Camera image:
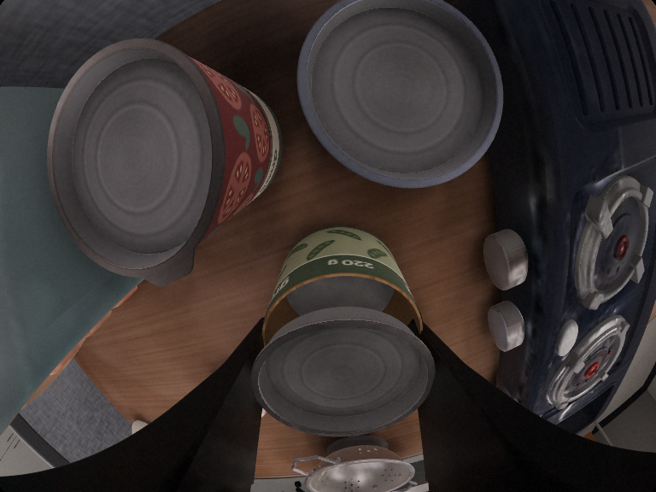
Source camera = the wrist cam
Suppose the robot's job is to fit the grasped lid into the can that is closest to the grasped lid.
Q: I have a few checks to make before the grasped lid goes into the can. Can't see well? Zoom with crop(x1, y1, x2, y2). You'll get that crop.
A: crop(210, 200, 470, 460)
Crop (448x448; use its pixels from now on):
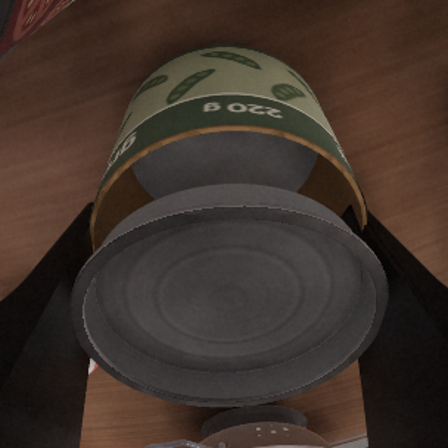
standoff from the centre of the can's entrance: 8 mm
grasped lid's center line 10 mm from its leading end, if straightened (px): (231, 328)

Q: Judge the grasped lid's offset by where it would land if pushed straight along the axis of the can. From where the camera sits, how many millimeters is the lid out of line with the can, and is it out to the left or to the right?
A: 1 mm, to the left
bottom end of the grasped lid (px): (229, 293)

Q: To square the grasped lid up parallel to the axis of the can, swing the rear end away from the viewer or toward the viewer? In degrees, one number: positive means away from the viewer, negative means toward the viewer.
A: -0.2

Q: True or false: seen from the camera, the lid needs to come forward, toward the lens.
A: True

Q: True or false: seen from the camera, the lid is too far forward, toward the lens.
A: False
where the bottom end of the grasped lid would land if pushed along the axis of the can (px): (227, 266)
